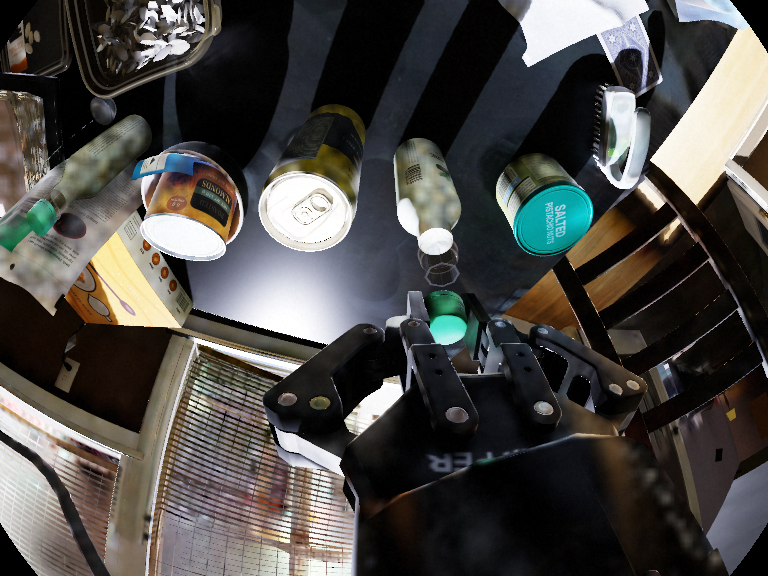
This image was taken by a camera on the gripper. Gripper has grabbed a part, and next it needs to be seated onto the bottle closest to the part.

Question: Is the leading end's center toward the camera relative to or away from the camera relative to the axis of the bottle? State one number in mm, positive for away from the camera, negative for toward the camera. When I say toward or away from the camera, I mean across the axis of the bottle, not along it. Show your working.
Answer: Leading end at [440, 307], bottle at [441, 275]
Gap along the axis ≈ 19.0 mm
Pushed straight on, it lands at [436, 282]
Its miss has a component of 6.1 px away from the camera
Scale that way ≈ 1.15 px/mm
Offset = 6.1 / 1.15 = 5.3 mm
Answer: 5.3
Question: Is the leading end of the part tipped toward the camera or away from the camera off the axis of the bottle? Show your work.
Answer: If it were straight, the part would be seen about 53° from end-on
It's seen about 44° from end-on
Its back end leans 53 - 44 = 9° toward the camera, so its leading end points away from the camera
Answer: away
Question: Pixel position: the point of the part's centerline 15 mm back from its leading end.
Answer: [444, 327]
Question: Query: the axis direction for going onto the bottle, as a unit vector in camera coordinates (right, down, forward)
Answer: [-0.01, -0.74, 0.67]
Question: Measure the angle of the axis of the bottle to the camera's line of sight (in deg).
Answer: 47°
